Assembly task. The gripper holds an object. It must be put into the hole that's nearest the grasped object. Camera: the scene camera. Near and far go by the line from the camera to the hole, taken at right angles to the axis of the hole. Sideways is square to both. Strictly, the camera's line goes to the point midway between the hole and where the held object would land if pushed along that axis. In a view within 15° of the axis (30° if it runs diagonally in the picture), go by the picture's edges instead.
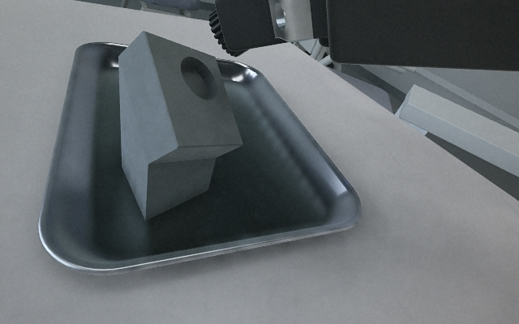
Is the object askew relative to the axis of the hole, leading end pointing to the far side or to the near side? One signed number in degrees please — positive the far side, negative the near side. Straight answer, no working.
-2
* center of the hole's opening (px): [200, 78]
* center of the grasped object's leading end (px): [224, 35]
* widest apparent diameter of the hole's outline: 50 px
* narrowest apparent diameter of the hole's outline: 27 px
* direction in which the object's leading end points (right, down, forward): [-0.81, 0.31, 0.50]
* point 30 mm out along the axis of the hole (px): [244, 46]
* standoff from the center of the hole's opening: 22.0 mm
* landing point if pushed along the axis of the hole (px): [194, 59]
